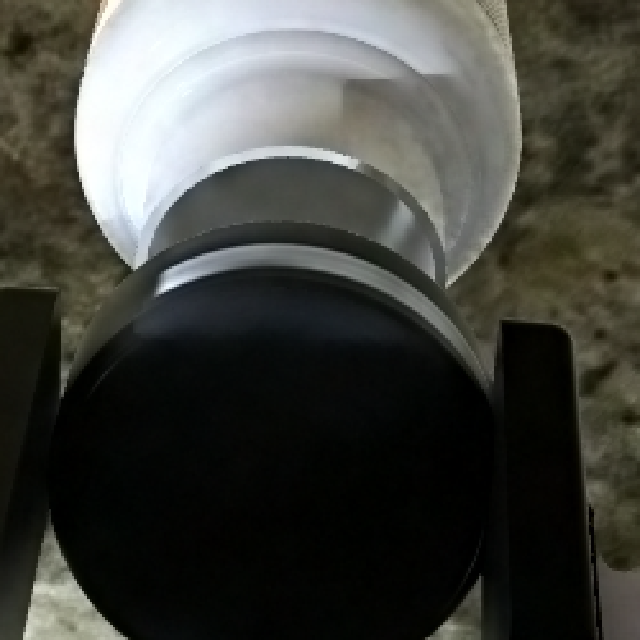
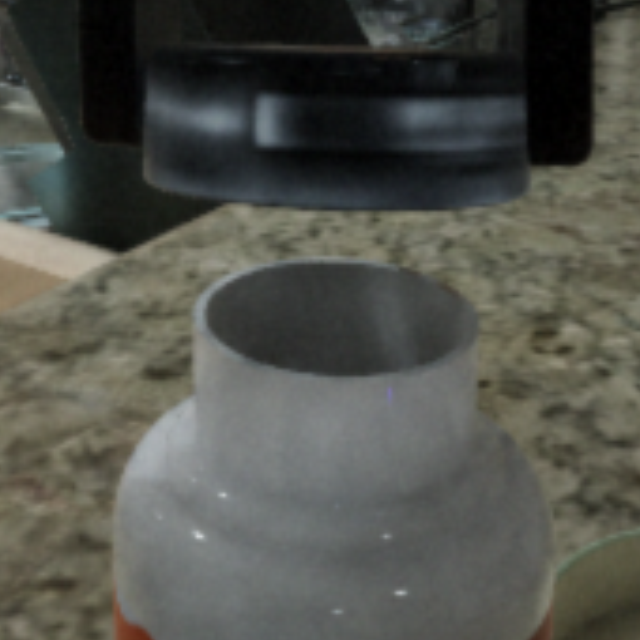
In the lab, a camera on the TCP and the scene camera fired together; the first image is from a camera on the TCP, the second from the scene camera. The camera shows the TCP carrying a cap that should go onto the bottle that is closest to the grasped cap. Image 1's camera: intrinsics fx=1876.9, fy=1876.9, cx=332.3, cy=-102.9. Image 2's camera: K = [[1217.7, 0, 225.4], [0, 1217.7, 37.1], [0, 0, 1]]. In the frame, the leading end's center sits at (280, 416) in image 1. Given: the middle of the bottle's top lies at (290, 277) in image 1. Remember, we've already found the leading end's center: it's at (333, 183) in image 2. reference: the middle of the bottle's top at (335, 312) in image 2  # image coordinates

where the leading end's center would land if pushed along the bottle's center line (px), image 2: (331, 327)
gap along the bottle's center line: 16.4 mm
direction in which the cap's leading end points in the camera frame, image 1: [0.01, -0.24, 0.97]
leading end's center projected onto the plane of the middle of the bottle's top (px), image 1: (286, 306)
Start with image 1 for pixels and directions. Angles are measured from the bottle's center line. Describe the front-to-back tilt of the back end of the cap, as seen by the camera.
Leaning toward the camera
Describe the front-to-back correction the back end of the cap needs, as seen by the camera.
Leaning away from the camera
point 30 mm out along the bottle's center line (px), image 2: (340, 50)
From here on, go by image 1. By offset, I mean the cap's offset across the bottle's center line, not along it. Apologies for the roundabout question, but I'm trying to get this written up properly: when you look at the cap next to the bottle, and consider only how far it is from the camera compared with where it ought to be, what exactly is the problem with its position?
It's too far from the camera
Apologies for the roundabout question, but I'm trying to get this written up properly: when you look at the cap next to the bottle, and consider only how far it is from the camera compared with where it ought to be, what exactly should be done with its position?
Move it closer to the camera
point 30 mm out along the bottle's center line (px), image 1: (278, 492)
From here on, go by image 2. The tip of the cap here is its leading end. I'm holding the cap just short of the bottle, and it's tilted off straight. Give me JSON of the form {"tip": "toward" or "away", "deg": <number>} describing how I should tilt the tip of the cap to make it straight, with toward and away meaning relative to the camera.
{"tip": "away", "deg": 12}
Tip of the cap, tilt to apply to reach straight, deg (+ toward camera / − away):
-12°
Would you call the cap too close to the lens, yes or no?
Yes
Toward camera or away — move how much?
3.6 mm away from the camera.
